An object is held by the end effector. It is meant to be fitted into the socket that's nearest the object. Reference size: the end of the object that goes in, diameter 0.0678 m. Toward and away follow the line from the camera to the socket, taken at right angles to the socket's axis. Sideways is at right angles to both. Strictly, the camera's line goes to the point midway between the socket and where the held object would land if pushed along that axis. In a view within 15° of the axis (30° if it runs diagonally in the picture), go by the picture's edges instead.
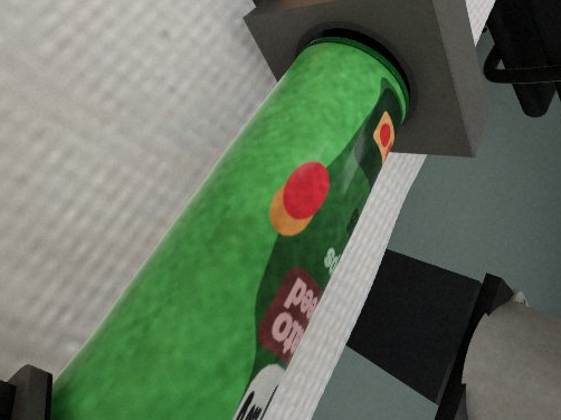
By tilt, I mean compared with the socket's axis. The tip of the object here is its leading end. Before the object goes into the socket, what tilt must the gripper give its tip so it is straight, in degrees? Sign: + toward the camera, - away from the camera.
-4°

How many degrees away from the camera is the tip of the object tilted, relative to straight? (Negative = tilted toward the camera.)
-4°

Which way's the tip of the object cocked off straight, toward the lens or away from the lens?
Toward

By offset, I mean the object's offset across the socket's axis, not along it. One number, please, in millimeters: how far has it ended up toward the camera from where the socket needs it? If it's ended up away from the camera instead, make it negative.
+1 mm

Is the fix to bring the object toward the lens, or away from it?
Away from the lens, 1 mm.

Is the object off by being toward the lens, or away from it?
Toward the lens, 1 mm.

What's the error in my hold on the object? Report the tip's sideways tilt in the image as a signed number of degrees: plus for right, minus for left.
-3°

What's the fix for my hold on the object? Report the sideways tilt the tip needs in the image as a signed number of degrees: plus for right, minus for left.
3°

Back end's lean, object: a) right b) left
a
